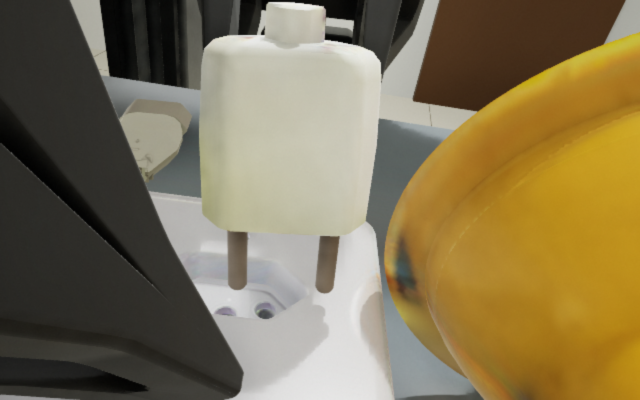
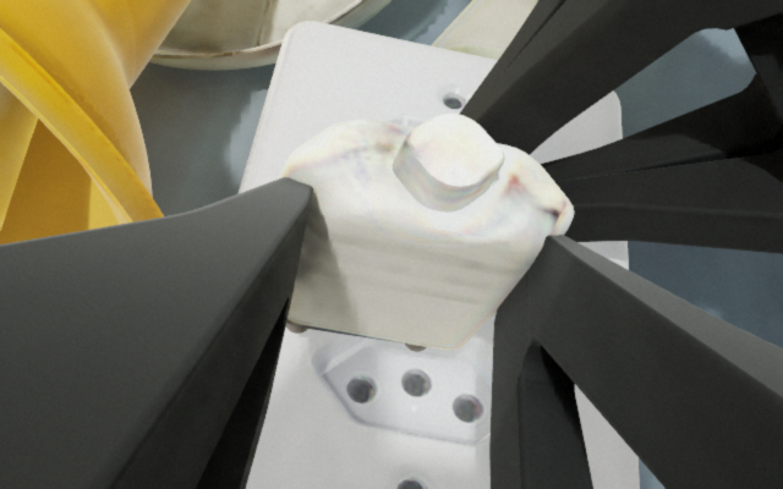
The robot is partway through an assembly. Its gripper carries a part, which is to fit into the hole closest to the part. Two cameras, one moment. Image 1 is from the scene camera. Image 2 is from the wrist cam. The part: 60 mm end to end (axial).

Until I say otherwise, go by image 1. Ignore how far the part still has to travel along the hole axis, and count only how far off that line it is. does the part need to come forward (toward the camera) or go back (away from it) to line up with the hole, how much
back, 5 mm
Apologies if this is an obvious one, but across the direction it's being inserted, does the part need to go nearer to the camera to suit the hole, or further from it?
further
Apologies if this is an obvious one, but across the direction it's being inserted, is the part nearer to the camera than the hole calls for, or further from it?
nearer
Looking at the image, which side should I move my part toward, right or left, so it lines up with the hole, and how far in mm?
Left, 12 mm
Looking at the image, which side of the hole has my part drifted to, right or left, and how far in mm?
Right, 12 mm
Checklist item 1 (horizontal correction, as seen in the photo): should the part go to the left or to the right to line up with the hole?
Left
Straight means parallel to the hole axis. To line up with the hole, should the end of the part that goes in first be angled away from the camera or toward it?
away
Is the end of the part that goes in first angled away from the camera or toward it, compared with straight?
toward
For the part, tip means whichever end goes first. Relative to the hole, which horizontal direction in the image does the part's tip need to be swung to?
Left
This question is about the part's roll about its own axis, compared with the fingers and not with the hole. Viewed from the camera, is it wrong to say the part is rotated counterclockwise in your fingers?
No
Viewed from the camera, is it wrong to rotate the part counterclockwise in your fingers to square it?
Yes
